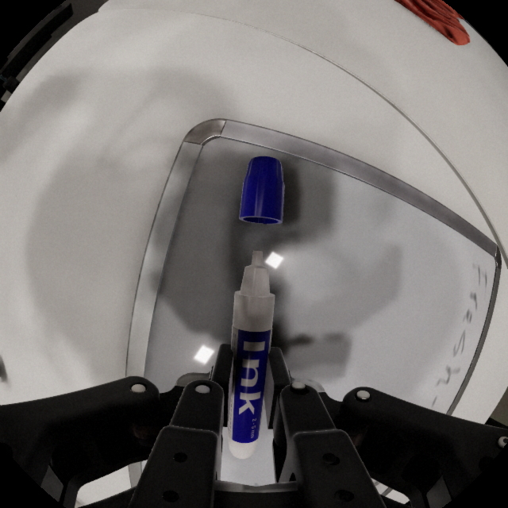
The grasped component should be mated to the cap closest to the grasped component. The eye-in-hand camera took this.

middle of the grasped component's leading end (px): (258, 251)
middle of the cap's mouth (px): (260, 220)
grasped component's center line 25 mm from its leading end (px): (253, 308)
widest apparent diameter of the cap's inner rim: 35 px
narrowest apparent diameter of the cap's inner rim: 6 px
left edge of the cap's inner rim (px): (243, 219)
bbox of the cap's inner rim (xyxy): [243, 217, 278, 223]
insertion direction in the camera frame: [0.09, -1.00, 0.01]
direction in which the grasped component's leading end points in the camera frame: [0.08, -1.00, 0.03]
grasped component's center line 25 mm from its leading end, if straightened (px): (253, 308)
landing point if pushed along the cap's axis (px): (260, 221)

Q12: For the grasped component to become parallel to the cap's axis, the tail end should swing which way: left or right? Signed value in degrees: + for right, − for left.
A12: -1

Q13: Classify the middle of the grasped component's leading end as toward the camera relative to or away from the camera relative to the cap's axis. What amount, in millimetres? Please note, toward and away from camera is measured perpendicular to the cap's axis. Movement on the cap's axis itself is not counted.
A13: Unclear from this view: somewhere between 6 mm toward and 5 mm away. A closer look or another angle would help.
